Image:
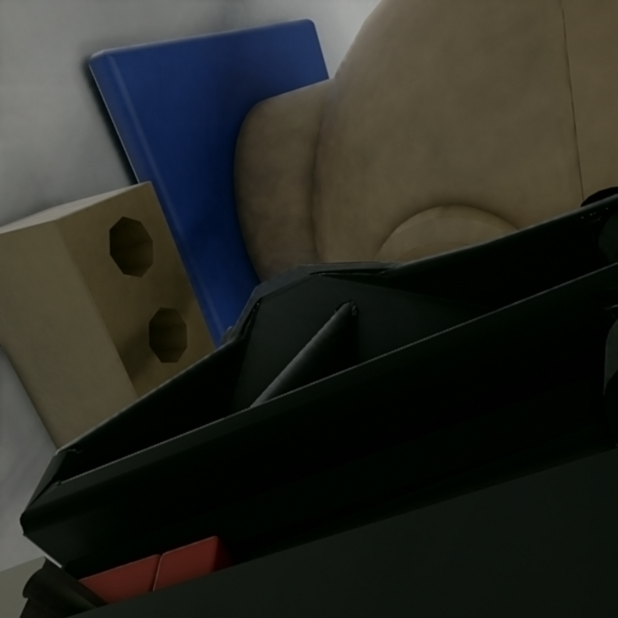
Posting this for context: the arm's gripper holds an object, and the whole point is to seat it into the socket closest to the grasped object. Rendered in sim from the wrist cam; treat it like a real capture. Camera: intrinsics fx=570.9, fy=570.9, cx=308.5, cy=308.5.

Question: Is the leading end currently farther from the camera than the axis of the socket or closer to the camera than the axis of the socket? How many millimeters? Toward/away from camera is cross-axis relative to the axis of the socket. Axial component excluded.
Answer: 5.2 mm farther
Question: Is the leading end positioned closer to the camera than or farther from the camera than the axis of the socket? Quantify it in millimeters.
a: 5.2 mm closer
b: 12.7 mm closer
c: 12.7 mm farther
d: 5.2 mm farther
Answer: d
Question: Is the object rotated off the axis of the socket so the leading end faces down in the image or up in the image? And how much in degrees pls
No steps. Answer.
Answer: 10° down
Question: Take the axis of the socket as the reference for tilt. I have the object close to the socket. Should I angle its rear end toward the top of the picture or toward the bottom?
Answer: Bottom
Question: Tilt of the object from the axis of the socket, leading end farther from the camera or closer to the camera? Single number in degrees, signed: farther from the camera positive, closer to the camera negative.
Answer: +2
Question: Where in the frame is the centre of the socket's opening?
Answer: [168, 335]
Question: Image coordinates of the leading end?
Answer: [223, 342]
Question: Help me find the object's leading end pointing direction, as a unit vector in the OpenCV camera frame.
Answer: [-0.83, 0.27, 0.48]
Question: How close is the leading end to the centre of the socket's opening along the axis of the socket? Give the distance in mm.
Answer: 11.9 mm
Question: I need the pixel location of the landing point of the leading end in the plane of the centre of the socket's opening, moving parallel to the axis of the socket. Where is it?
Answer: [184, 345]
